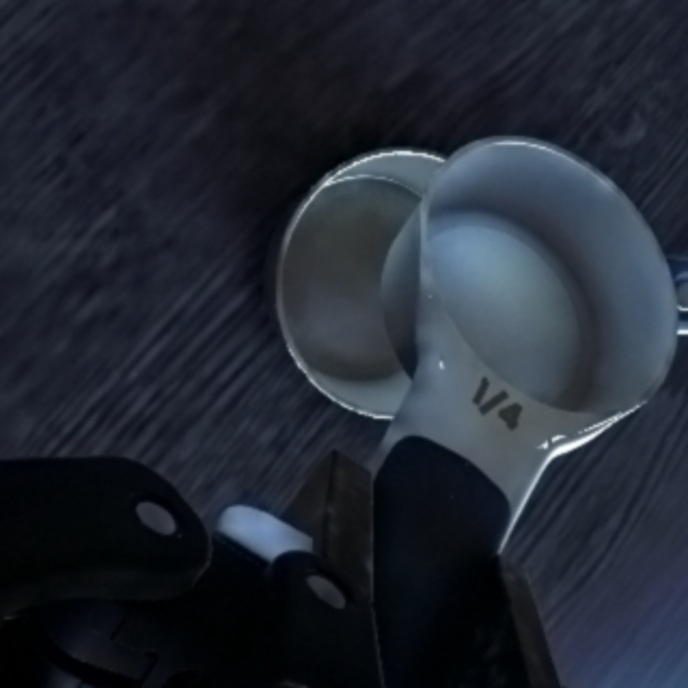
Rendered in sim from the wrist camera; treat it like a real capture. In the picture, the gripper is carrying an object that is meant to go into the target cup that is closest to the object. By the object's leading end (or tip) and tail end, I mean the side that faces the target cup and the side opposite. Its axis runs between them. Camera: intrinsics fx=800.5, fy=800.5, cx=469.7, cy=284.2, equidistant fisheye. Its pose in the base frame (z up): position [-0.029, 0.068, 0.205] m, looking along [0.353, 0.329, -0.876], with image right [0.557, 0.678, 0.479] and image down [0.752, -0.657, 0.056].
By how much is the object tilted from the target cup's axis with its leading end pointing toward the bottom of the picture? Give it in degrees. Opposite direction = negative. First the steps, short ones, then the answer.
Leading end at [495, 318]
20 mm back along its center line: [547, 279]
If it were straight, that would be at [547, 327]
The difference has a component of 48.0 px toward the top of the picture
At about 5.15 px/mm, that's 48.0 / 5.15 = 9.3 mm
Its tail end leans asin(9.3 / 20) = 28° that way, so its leading end points toward the bottom of the picture
=> +28

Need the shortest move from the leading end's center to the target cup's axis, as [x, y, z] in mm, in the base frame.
[-9.5, -2.3, 0.0]

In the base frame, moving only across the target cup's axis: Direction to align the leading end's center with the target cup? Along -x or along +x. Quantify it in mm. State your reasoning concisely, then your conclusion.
Move toward the bottom of the picture ≈ -4.4 mm, along [0.65, -0.76, 0.00]
Move to the far side ≈ -8.8 mm, along [0.76, 0.65, 0.00]
x: -4.4 × 0.65 + -8.8 × 0.76 = -9.5 mm
=> -x, 9.5 mm

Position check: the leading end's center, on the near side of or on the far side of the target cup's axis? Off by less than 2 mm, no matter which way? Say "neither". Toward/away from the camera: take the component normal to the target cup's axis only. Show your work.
Leading end at [495, 318], target cup at [408, 284]
Gap along the axis ≈ 27.7 mm
Pushed straight in, it lands at [437, 307]
Its miss has a component of 32.7 px to the far side
Scale that way ≈ 3.72 px/mm
Offset = 32.7 / 3.72 = 8.8 mm
=> Far side

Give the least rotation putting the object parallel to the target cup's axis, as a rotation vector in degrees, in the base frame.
[21, 18, 0]

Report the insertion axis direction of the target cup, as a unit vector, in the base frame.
[0.00, 0.00, -1.00]

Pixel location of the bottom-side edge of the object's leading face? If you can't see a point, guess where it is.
[507, 441]

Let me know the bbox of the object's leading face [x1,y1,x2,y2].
[378, 206, 596, 441]

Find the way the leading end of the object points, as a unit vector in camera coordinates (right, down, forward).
[-0.49, 0.41, 0.77]

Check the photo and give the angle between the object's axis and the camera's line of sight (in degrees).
40°
